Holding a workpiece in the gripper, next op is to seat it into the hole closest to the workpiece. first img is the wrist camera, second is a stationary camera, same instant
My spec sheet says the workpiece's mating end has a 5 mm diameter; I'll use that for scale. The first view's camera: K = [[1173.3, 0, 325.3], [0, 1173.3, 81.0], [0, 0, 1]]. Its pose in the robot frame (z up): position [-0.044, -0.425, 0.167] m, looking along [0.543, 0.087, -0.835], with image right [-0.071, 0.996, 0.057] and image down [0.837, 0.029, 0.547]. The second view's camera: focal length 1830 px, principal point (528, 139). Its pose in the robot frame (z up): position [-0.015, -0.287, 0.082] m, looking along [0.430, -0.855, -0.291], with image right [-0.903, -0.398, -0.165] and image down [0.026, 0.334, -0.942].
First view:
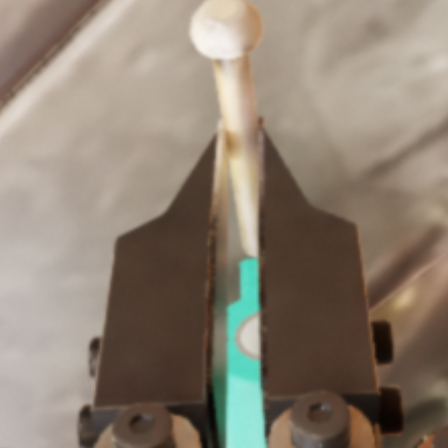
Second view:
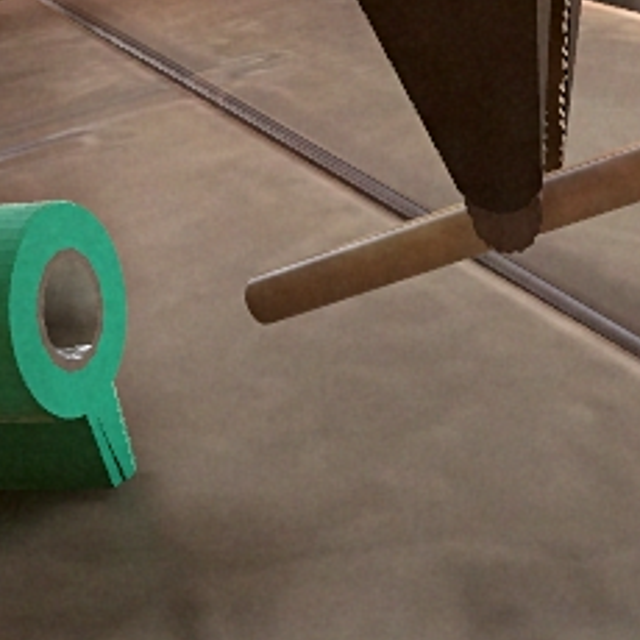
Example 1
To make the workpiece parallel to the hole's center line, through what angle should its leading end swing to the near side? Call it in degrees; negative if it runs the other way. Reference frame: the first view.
15.1
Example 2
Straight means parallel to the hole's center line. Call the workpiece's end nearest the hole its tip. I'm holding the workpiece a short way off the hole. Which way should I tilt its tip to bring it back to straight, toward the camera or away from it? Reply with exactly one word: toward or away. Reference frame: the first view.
toward
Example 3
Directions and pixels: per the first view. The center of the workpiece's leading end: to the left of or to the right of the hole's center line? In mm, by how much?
Right, 0.3 mm
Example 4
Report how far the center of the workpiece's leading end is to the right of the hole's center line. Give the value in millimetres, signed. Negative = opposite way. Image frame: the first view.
0.3
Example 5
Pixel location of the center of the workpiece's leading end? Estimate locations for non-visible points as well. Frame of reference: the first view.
(258, 245)
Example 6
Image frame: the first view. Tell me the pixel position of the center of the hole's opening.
(268, 334)
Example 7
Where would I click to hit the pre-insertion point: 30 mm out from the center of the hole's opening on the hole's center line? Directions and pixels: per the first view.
(250, 199)
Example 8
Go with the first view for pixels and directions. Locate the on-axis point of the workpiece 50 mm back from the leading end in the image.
(227, 31)
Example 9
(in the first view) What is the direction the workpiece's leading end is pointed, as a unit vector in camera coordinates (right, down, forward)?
[0.04, 0.66, 0.75]
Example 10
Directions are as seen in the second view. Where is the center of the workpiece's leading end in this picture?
(258, 300)
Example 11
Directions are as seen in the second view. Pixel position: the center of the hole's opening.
(71, 309)
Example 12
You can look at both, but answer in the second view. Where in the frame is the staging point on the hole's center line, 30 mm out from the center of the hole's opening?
(354, 295)
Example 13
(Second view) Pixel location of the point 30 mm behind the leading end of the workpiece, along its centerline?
(535, 206)
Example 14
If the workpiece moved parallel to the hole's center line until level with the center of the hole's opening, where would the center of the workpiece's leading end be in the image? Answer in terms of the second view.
(69, 310)
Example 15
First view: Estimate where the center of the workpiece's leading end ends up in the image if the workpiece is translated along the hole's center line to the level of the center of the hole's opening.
(270, 334)
